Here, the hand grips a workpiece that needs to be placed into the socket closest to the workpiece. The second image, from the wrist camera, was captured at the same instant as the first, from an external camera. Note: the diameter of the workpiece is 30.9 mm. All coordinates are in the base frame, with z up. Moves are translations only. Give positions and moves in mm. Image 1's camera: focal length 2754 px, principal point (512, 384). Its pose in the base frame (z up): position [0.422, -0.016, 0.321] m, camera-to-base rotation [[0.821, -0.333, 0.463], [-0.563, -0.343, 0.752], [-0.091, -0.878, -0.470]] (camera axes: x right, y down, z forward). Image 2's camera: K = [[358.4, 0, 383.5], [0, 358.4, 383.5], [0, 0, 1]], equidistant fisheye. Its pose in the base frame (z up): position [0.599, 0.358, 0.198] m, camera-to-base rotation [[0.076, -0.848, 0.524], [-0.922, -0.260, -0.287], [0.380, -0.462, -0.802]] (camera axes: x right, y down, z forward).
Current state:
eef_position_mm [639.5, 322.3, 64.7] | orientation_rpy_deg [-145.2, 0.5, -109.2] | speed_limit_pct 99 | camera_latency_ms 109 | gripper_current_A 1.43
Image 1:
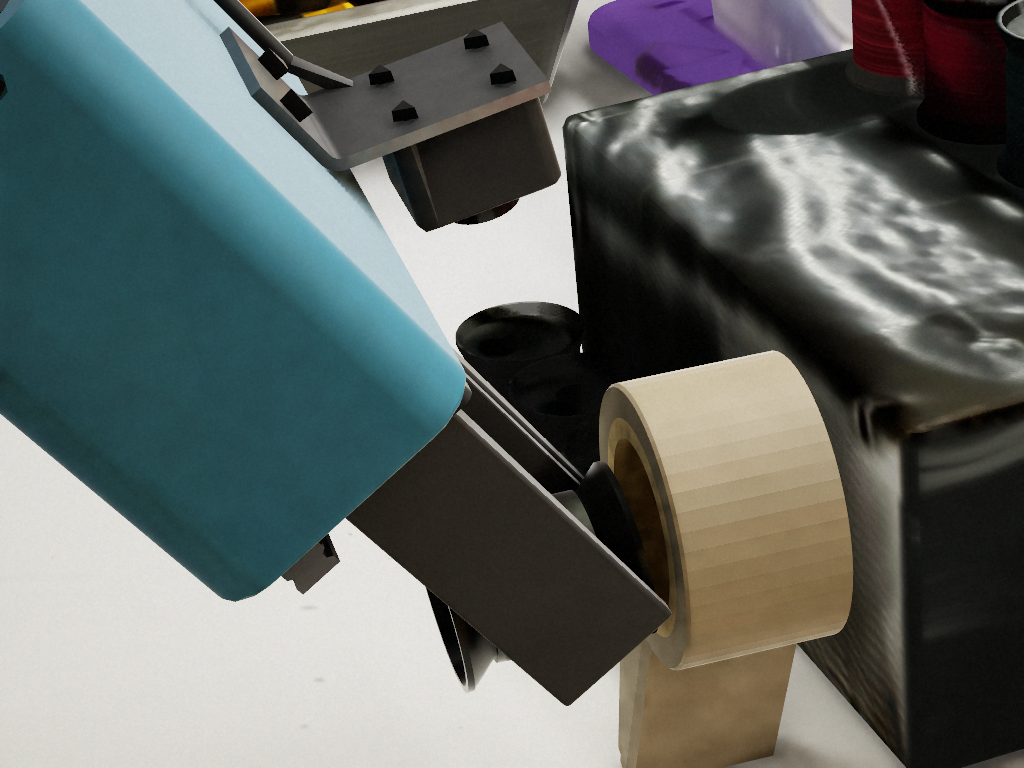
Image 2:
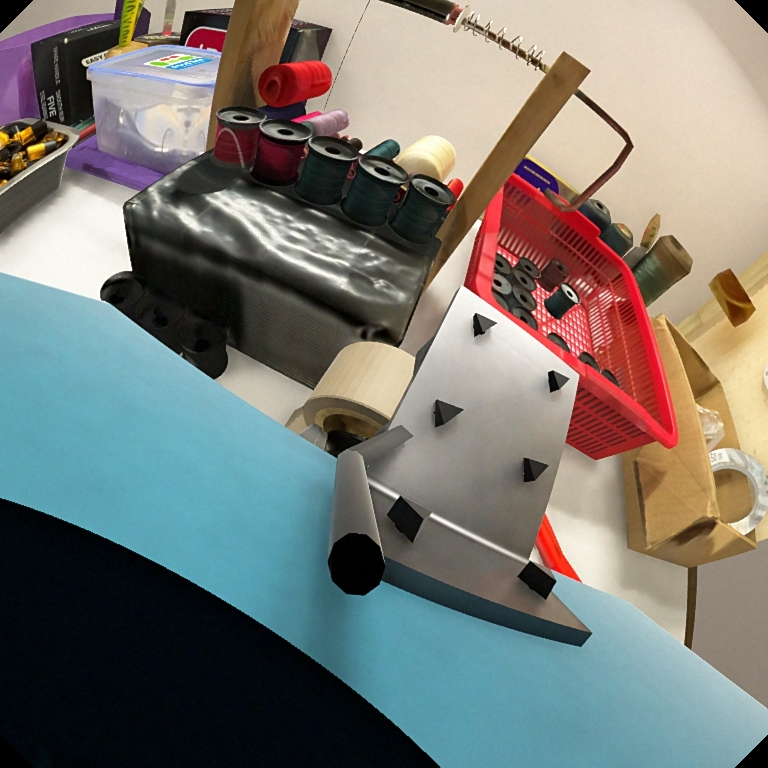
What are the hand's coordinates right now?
[639.5, 322.3, 64.7]

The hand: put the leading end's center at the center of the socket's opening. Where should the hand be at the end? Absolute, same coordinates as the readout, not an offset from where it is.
[644.0, 324.3, 65.7]

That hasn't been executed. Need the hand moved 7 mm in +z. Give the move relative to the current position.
[0.0, 0.0, 7.0]
